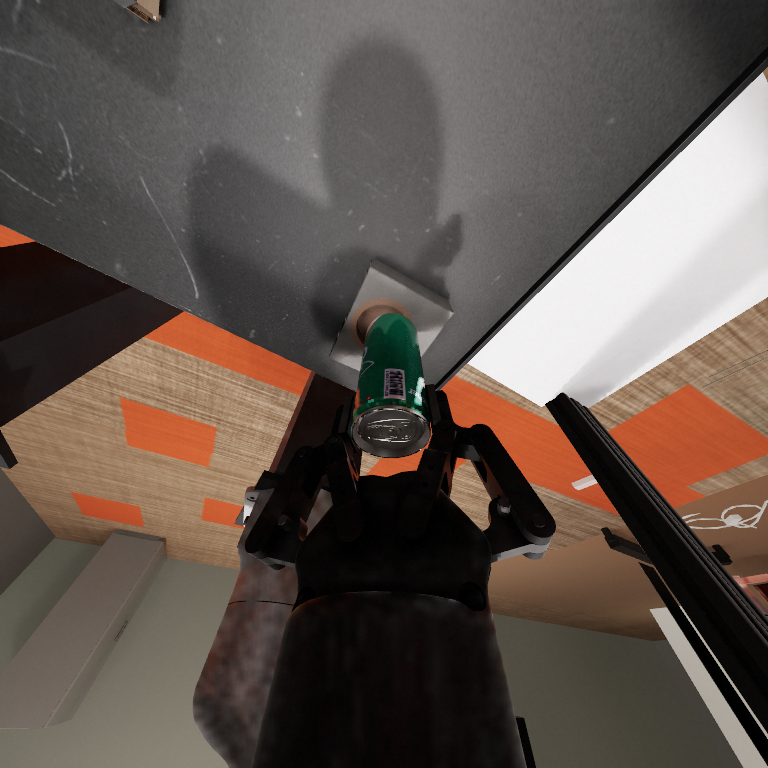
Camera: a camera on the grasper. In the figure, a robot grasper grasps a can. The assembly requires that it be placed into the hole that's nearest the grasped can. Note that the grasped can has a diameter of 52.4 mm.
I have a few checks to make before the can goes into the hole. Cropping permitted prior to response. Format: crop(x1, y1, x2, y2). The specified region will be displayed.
crop(280, 250, 510, 480)
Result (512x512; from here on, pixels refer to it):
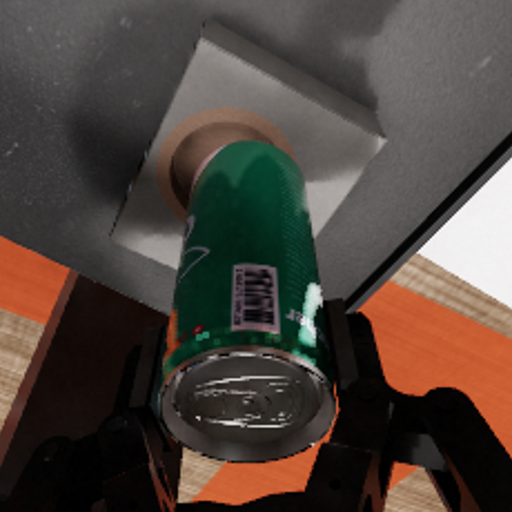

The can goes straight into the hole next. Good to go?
No. Shift the can 11 mm to the left and 4 mm away from the viewer. Then guide it straight in.
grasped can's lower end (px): [248, 185]
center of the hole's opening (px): [226, 177]
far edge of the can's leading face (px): [245, 227]
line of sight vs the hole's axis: 27.0°
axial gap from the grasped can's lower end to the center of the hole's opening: 15 mm
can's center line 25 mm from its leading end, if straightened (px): [248, 213]
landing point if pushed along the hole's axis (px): [248, 171]
